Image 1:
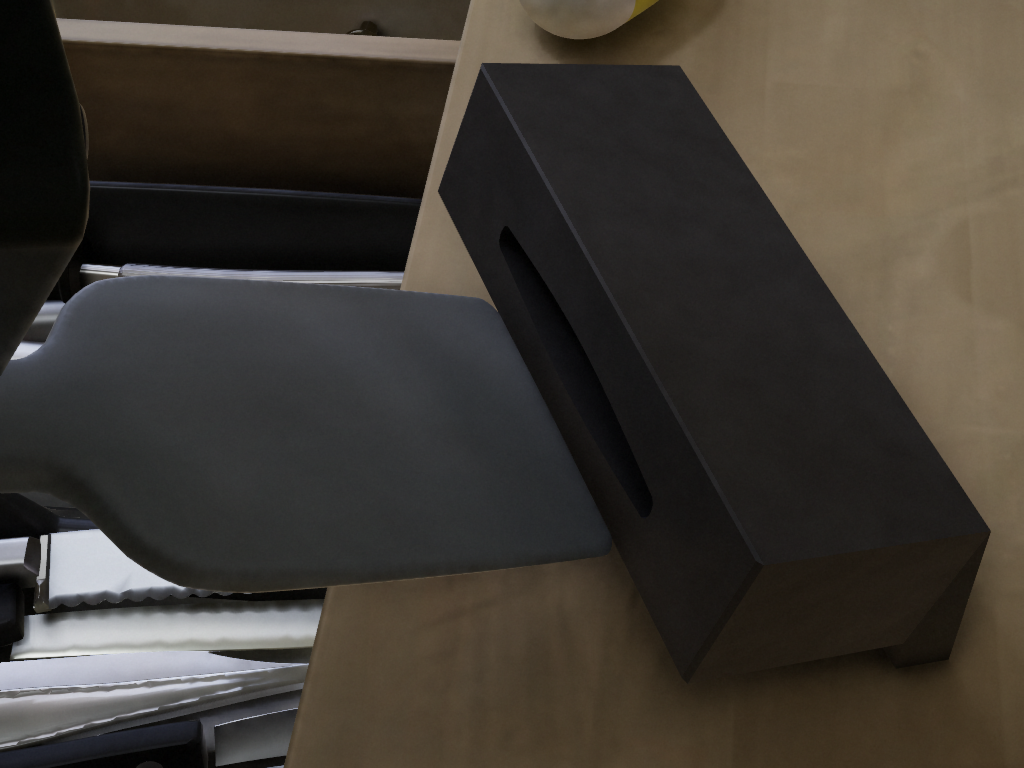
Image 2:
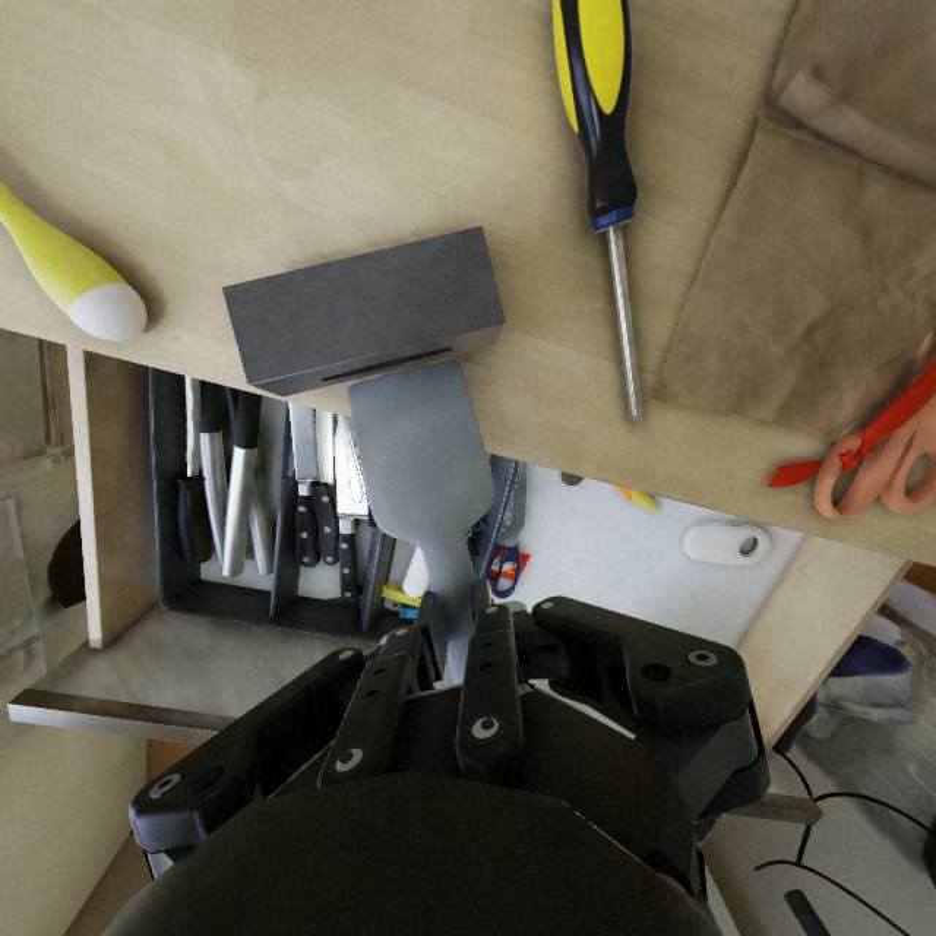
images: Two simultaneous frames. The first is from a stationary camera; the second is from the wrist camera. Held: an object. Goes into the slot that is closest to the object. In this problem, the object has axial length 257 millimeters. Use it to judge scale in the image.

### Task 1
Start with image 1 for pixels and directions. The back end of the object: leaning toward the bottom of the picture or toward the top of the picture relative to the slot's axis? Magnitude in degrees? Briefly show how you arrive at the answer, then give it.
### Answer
Leading end at [552, 417]
50 mm back along its center line: [256, 424]
If it were straight, that would be at [247, 447]
The difference has a component of 21.8 px toward the top of the picture
At about 7.01 px/mm, that's 21.8 / 7.01 = 3.1 mm
Its back end leans asin(3.1 / 50) = 4° that way, so its leading end points toward the bottom of the picture
=> 4 degrees up
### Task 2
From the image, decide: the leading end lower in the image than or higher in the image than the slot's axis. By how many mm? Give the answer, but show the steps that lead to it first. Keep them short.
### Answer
Leading end at [552, 417], slot at [571, 362]
Gap along the axis ≈ 2.7 mm
Pushed straight in, it lands at [567, 416]
Its miss has a component of 53.4 px toward the bottom of the picture
Scale that way ≈ 6.36 px/mm
Offset = 53.4 / 6.36 = 8.4 mm
=> 8.4 mm lower
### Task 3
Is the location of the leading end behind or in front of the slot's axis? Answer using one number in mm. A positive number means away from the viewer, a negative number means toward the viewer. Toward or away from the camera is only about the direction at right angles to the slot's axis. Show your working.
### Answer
Image 1: leading end at [552, 417], slot at [571, 362]
Image 2: leading end at [402, 371], slot at [387, 364]
Let g be the gap along the axis, d the offset away from image 1's camera, and s the offset downward in image 1
s ≈ 8.4 mm
In image 1 it looks 3.6 mm out along the axis: 0.87 g + 0.49 d - 0.01 s = 3.6
In image 2 it looks 5.5 mm across the axis (right is positive): -0.55 d + 0.83 s = 5.5
Solving: g = 2.7 mm, d = 2.7 mm
=> +2.7
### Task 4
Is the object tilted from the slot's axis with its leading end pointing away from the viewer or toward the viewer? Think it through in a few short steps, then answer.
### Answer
If it were straight, the object would be seen about 62° from end-on
It's seen about 57° from end-on
Its back end leans 62 - 57 = 5° toward the viewer, so its leading end points away from the viewer
=> away
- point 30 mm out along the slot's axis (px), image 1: [395, 376]
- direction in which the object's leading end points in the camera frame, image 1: [0.85, -0.01, 0.53]
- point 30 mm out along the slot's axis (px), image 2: [404, 429]
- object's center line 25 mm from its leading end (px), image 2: [414, 422]
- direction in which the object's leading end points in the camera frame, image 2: [-0.25, -0.97, 0.07]
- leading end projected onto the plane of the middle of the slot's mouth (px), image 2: [400, 365]
